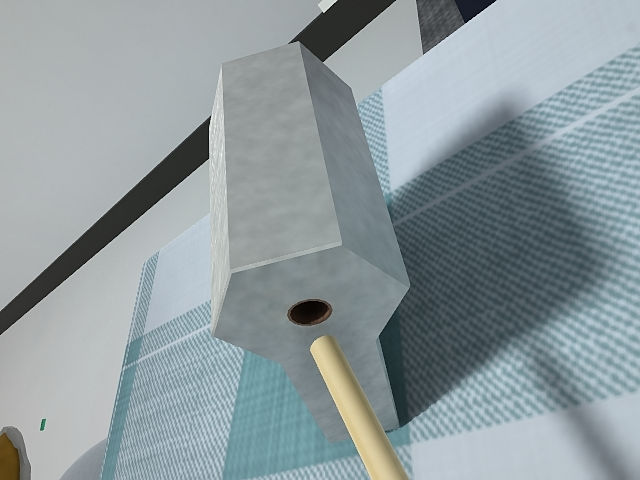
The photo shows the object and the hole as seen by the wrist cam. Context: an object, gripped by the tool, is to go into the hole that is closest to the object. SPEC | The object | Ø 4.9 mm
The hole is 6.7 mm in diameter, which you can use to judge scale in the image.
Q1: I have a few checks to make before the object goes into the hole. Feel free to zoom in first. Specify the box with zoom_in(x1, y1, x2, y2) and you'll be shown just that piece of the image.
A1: zoom_in(220, 260, 430, 470)
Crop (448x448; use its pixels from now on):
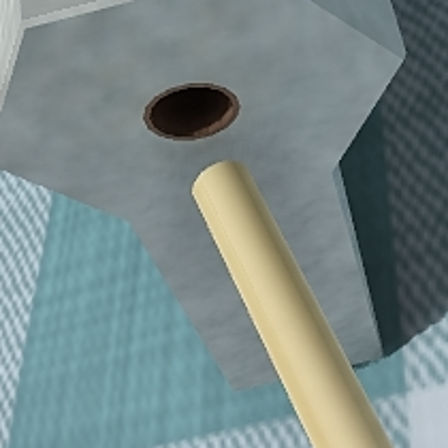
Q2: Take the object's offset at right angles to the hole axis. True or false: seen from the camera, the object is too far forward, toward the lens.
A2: False
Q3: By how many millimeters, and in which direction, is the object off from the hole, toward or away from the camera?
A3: 5 mm away from the camera
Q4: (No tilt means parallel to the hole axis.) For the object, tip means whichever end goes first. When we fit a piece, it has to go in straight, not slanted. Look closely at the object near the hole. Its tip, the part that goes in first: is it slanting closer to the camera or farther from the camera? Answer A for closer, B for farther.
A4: B
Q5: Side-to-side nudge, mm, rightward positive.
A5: -1 mm
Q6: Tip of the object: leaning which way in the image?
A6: Left
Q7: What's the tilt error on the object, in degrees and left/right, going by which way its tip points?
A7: 15° left
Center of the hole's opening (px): (191, 112)
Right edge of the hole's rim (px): (234, 105)
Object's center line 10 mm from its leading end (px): (267, 276)
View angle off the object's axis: 57°
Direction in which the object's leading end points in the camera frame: [-0.38, -0.64, 0.67]
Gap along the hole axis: 3 mm
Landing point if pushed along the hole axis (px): (213, 146)
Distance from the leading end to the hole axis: 6 mm
